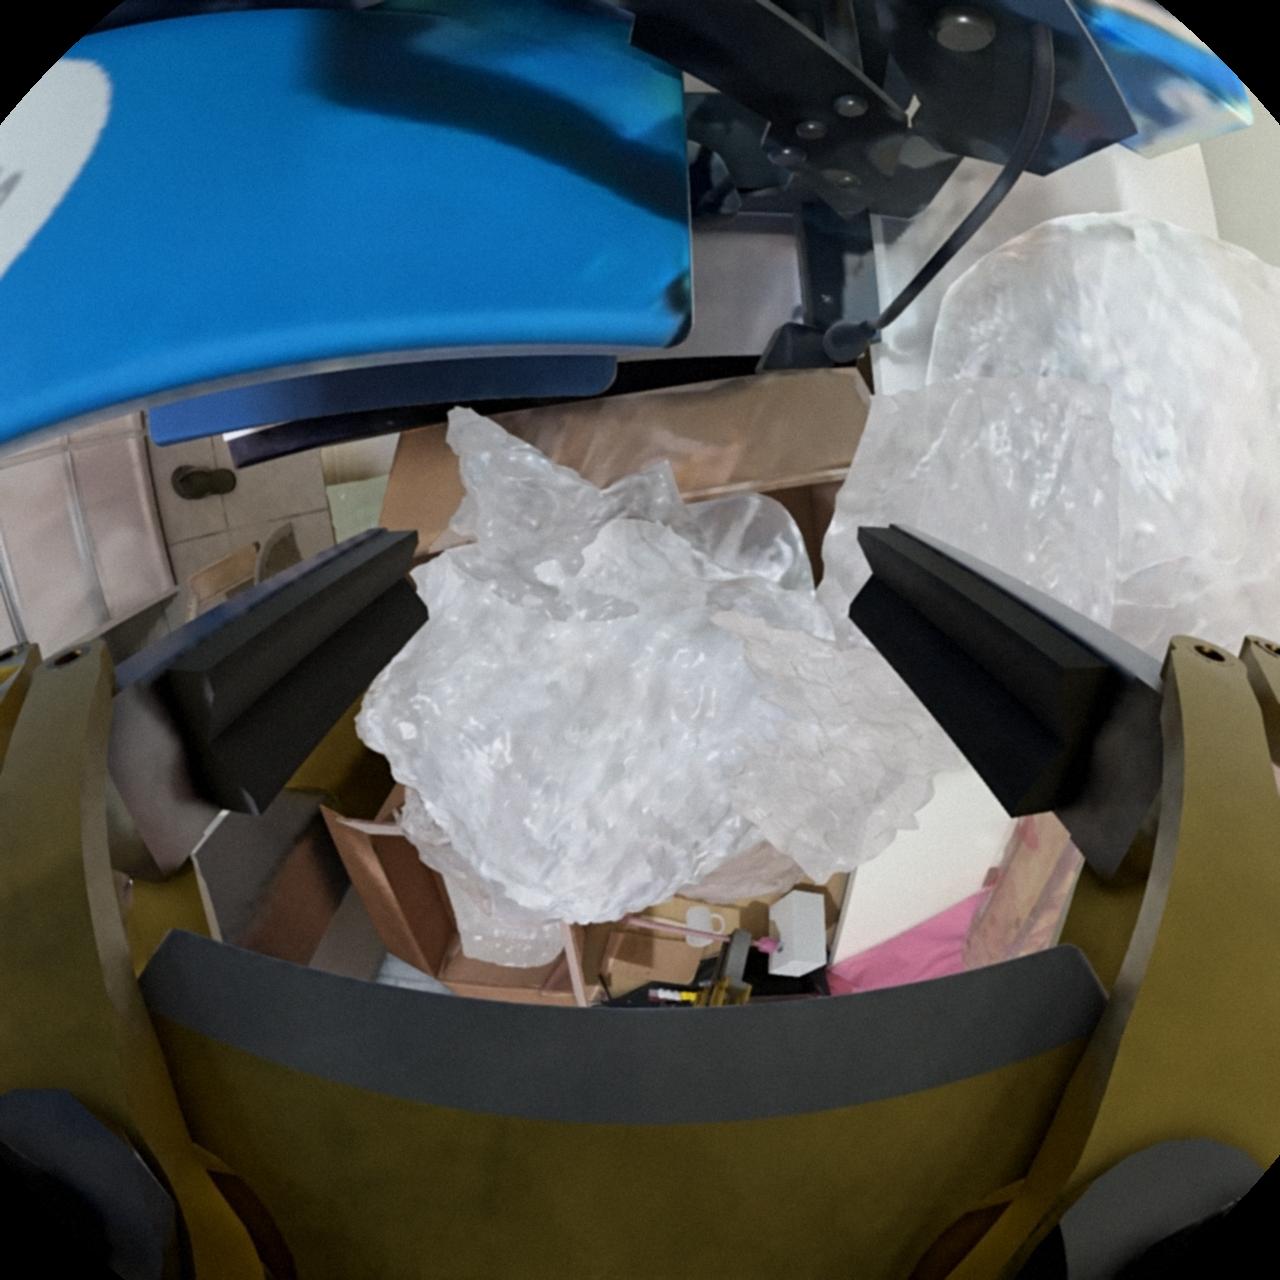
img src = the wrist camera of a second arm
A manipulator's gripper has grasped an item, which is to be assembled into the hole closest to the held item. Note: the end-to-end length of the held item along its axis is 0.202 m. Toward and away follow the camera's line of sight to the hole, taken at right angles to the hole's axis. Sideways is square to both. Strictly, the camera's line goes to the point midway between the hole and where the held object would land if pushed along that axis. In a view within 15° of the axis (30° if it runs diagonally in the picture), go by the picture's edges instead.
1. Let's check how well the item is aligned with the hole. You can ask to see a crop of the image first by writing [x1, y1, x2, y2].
[720, 890, 820, 990]
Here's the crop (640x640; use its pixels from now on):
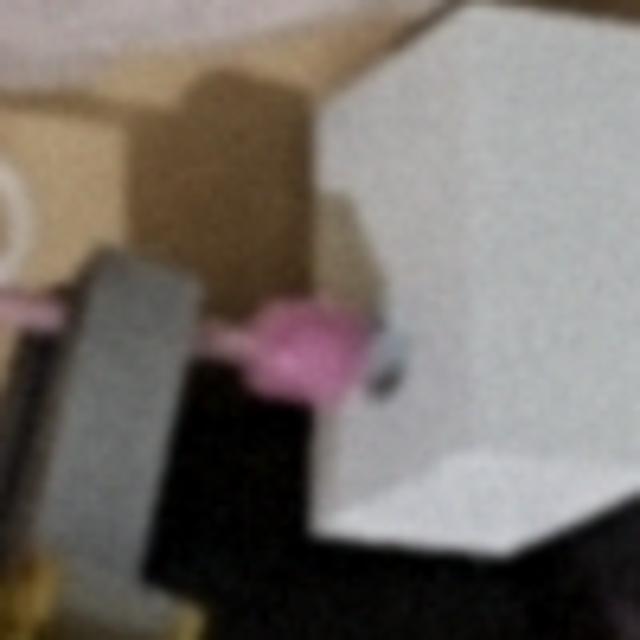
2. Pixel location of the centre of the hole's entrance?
[385, 350]
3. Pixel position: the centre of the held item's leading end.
[355, 360]
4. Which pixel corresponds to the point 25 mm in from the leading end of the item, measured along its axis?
[240, 343]
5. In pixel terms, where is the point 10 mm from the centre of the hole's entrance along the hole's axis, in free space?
[339, 344]
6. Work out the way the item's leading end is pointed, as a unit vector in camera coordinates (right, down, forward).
[0.94, 0.31, 0.12]
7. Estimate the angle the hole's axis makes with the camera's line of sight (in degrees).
62 degrees
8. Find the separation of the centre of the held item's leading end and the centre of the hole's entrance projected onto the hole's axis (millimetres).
7 mm
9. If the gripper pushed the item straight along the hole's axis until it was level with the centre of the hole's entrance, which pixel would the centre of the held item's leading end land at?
[386, 364]
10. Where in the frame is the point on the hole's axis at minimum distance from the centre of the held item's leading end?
[354, 346]
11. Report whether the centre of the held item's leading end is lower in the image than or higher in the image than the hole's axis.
Lower
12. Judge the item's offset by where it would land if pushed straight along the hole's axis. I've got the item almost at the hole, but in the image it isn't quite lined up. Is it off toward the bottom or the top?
bottom
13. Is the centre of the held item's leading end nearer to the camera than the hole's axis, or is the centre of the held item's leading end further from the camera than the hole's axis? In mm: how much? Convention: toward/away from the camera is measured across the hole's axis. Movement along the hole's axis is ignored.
Unclear from this view: somewhere between 6 mm nearer and 5 mm further. I'd look again from closer, or from another side.
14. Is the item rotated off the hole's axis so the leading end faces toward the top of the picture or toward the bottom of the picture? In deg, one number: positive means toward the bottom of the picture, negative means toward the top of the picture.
0
